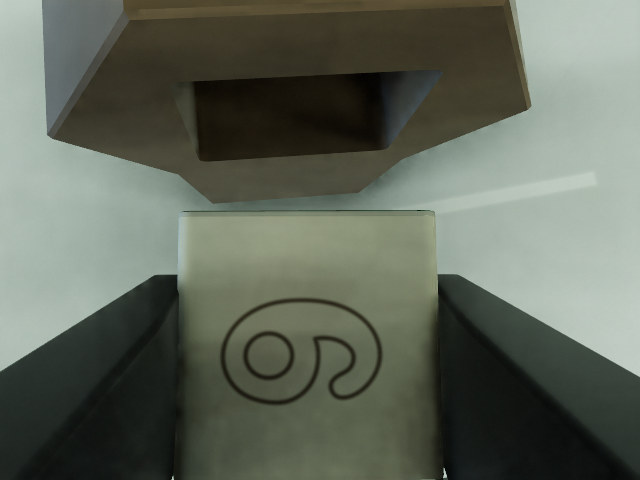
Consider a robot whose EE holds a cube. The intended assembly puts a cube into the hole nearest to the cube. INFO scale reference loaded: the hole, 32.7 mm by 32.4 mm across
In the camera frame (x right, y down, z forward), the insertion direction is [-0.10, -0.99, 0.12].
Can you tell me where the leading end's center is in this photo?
[308, 228]
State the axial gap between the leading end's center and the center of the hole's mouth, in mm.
15 mm
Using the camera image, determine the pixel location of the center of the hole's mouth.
[301, 123]
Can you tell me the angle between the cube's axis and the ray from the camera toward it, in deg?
82°
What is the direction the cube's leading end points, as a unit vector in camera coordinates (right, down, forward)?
[-0.01, -0.99, 0.12]
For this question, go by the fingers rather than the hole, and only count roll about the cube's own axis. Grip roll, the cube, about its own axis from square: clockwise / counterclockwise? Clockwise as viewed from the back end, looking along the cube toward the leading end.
Counterclockwise
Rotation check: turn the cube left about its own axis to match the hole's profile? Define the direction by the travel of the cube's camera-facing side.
No
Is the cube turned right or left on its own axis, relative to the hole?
Left
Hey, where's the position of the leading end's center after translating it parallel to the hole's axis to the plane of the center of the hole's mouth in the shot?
[298, 123]
